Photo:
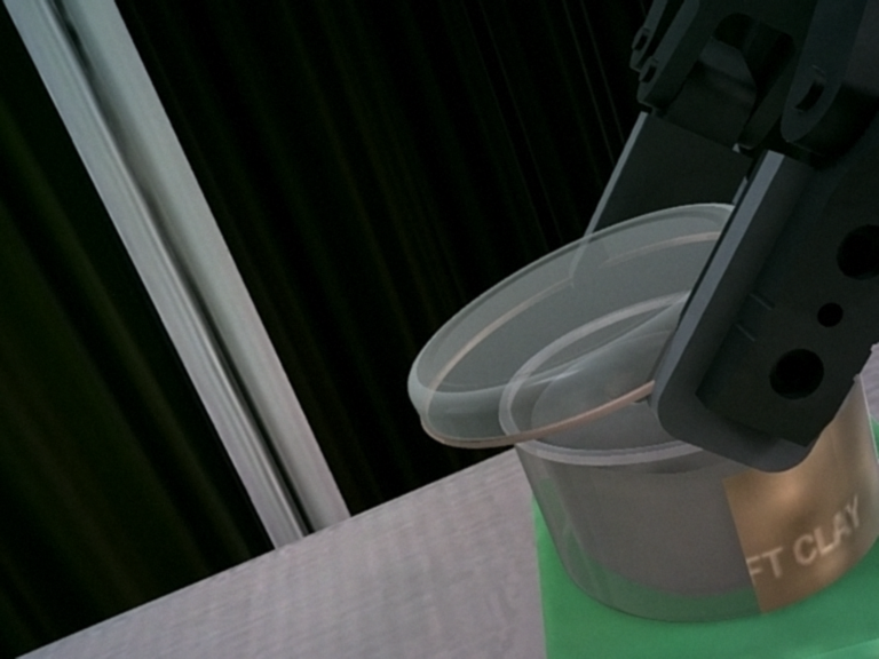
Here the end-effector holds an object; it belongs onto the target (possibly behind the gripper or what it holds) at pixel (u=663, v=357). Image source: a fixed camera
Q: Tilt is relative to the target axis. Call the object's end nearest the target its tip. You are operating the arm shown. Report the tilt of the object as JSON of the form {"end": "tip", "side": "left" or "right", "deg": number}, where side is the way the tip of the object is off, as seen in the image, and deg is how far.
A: {"end": "tip", "side": "right", "deg": 8}

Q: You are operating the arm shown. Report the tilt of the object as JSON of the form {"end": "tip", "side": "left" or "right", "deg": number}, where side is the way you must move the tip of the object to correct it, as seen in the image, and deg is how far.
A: {"end": "tip", "side": "left", "deg": 8}

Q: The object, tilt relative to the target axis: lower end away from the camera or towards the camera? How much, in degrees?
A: Towards, 1°

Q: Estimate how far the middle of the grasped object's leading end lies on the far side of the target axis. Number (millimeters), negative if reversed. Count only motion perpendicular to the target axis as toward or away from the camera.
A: -1.3

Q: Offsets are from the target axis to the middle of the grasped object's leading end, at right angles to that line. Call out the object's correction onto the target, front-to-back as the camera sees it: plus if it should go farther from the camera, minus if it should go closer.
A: +1.3 mm
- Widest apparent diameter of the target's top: 369 px
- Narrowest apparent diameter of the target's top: 151 px
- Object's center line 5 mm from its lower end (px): (577, 308)
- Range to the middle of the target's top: 15.6 cm
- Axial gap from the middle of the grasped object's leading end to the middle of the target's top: 8.5 mm
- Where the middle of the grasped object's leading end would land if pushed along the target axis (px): (605, 378)
